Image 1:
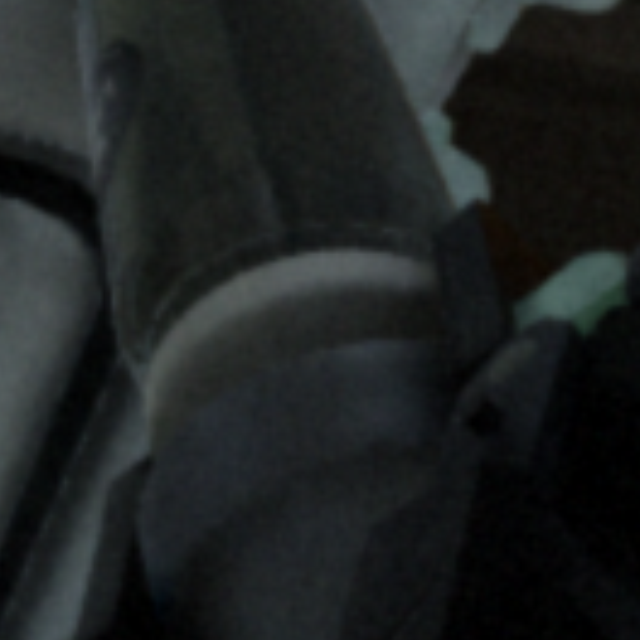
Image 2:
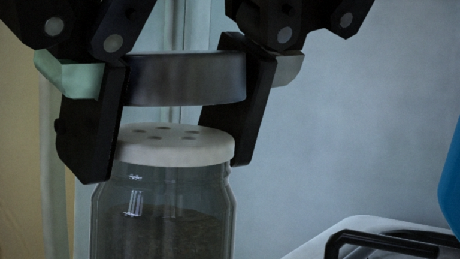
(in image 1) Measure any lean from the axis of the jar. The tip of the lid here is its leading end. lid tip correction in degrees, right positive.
3

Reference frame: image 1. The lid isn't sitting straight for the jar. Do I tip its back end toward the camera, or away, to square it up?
Toward

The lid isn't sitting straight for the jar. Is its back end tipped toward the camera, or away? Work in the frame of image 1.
Away

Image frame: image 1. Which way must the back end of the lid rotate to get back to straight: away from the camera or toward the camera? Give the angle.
Toward the camera, 5°
